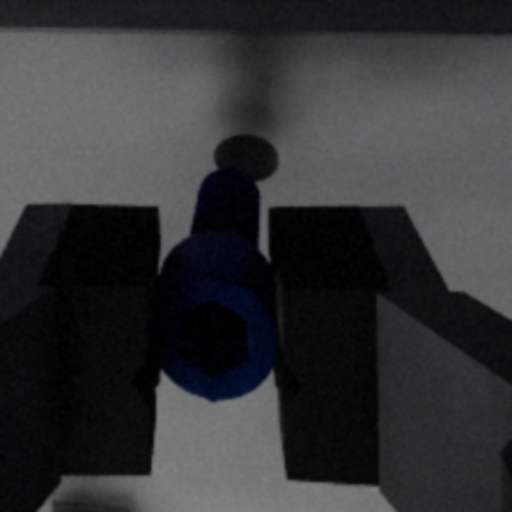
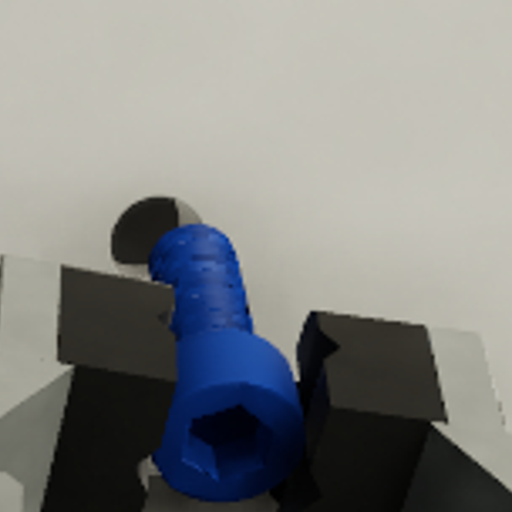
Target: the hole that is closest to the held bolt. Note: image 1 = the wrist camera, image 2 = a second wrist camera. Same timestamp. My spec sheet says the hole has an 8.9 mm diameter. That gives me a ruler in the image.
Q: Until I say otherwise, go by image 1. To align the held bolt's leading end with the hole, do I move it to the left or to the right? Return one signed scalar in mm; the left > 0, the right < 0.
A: -2.2
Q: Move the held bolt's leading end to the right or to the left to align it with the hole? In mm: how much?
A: 2.2 mm right
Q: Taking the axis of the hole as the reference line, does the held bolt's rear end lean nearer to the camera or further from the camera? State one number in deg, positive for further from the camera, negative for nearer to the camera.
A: -23.2
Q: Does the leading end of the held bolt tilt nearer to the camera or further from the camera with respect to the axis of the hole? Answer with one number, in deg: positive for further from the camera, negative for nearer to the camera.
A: 23.2
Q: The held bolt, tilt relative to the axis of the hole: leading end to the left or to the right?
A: right
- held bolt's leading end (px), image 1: (229, 195)
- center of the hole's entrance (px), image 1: (246, 159)
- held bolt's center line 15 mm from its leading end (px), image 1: (221, 260)
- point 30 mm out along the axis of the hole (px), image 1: (240, 386)
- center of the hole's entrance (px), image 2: (158, 244)
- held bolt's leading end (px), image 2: (192, 261)
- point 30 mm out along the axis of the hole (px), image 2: (219, 303)
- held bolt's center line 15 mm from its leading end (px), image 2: (211, 354)
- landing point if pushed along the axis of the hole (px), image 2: (180, 250)
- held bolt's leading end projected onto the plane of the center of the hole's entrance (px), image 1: (231, 157)
